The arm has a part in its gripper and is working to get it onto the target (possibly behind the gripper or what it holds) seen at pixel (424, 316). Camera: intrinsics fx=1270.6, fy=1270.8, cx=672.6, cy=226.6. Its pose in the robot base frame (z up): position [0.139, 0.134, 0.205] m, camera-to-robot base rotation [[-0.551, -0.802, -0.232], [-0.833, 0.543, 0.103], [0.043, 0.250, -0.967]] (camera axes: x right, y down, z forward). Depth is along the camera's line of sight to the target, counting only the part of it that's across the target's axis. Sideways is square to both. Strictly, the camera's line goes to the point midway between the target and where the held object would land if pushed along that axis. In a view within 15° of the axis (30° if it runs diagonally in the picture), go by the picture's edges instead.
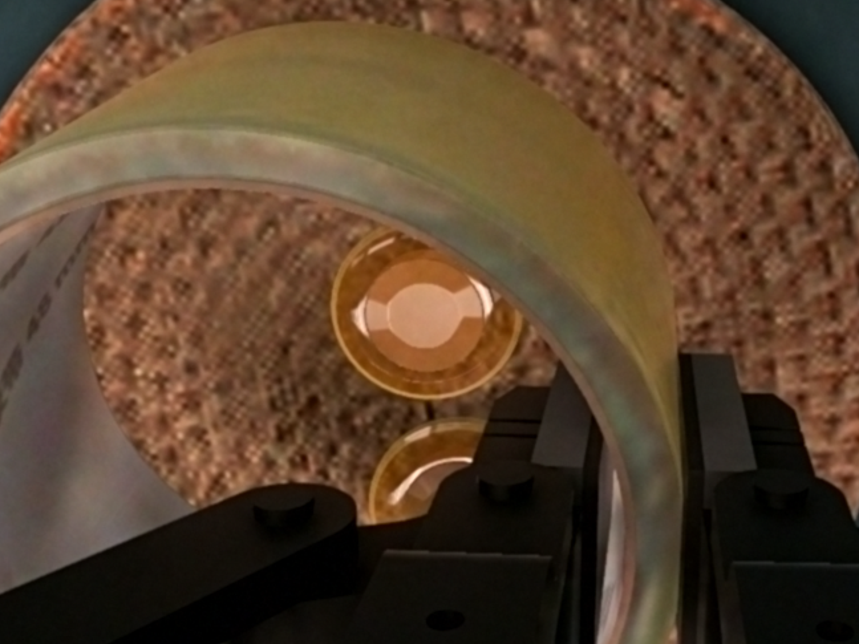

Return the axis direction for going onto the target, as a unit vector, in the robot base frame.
[0.00, 0.00, -1.00]
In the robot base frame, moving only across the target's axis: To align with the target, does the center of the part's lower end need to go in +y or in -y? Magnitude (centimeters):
-y, 0.3 cm
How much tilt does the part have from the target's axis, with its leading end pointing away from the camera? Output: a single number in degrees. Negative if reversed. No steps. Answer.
-5
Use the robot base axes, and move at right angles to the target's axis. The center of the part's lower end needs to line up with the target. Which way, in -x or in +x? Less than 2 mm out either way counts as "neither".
-x
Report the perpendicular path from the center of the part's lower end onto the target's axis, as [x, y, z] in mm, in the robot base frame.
[-6.4, -2.9, 0.0]
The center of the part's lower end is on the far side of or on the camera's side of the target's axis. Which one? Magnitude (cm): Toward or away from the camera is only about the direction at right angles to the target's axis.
0.0 cm
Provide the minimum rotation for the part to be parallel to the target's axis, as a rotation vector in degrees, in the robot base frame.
[4, 3, 0]
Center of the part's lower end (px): (360, 334)
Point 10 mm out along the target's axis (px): (414, 337)
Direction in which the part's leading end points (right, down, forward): [-0.02, -0.33, 0.94]
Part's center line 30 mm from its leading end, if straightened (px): (311, 418)
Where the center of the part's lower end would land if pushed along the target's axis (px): (384, 294)
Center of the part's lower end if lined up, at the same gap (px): (404, 358)
